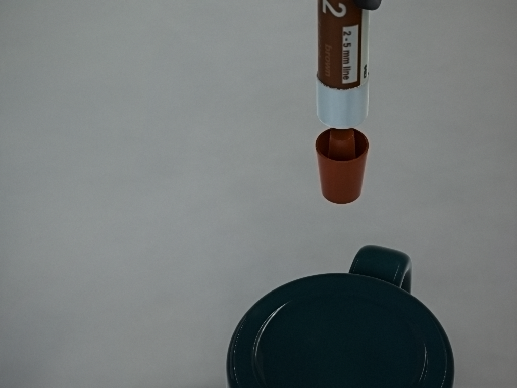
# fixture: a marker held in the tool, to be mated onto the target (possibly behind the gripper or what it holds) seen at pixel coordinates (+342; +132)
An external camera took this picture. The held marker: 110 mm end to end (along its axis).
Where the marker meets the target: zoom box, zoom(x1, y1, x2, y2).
zoom(280, 30, 410, 160)
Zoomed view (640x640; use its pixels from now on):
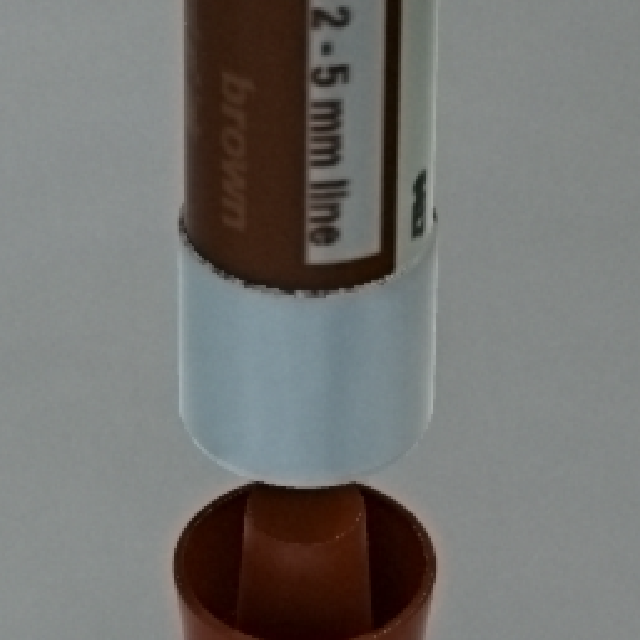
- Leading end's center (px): (305, 416)
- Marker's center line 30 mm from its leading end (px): (312, 56)
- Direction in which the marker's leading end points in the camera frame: [0.03, 0.76, 0.65]
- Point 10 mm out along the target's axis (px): (307, 398)
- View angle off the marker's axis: 53°
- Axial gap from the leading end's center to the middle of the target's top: 8.2 mm
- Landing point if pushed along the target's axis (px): (304, 503)
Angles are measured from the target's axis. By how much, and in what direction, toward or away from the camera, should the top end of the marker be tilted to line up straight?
5° toward the camera
